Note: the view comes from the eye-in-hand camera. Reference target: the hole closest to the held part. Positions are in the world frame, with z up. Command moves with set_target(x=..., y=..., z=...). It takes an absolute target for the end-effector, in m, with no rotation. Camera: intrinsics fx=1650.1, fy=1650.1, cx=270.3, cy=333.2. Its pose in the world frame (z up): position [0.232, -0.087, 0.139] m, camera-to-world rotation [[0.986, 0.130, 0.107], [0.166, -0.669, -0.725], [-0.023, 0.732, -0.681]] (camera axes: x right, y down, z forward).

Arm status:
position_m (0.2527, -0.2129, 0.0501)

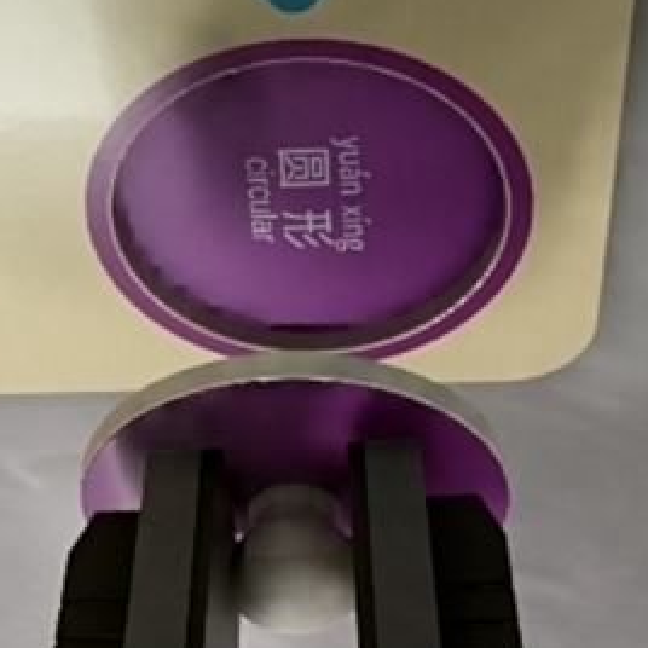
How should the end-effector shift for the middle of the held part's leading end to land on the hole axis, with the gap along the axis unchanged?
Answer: set_target(x=0.2526, y=-0.2060, z=0.0501)
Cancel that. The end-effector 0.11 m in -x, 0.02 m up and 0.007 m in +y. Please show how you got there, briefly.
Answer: Now at (0.2527, -0.2129, 0.0501)
Move by (-0.1100, 0.0070, 0.0200)
x: 0.2527 - 0.1100 = 0.1427
y: -0.2129 + 0.0070 = -0.2059
z: 0.0501 + 0.0200 = 0.0701
So: set_target(x=0.1427, y=-0.2059, z=0.0701)
